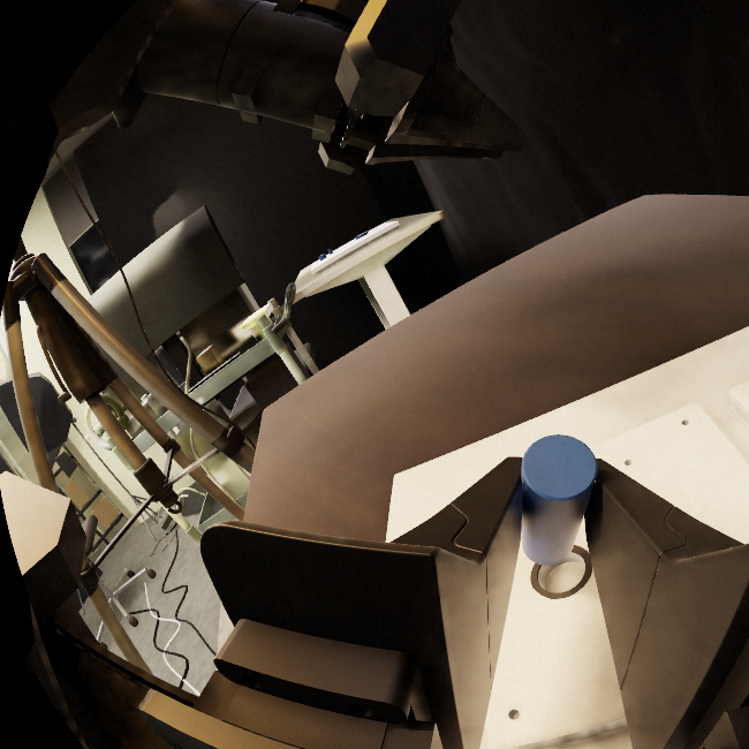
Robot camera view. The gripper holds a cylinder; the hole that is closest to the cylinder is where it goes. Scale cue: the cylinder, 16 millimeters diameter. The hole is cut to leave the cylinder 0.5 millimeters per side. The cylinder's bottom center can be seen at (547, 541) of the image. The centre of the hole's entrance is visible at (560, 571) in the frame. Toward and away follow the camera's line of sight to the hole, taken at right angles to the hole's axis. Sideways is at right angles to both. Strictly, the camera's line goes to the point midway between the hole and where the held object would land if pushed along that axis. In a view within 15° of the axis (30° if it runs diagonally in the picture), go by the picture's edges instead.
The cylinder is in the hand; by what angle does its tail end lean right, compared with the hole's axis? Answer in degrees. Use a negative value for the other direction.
12

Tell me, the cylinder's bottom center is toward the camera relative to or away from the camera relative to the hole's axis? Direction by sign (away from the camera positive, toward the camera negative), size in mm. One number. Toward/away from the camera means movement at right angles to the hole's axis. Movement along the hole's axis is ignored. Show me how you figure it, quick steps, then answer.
Bottom at (547, 541), hole at (560, 571)
Gap along the axis ≈ 18.3 mm
Pushed straight in, it lands at (565, 570)
Its miss has a component of 2.1 px toward the camera
Scale that way ≈ 2.34 px/mm
Offset = 2.1 / 2.34 = 0.9 mm
Answer: -0.9

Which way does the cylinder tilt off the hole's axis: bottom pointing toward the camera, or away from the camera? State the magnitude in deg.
25° away

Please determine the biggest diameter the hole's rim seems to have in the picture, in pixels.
50

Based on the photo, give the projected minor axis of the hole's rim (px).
40

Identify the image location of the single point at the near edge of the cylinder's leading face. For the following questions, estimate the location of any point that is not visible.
(558, 564)

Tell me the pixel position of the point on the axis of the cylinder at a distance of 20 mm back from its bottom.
(551, 517)

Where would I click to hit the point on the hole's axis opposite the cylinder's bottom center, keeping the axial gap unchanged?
(542, 541)

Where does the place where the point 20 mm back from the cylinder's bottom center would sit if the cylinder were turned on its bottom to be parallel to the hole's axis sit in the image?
(523, 501)
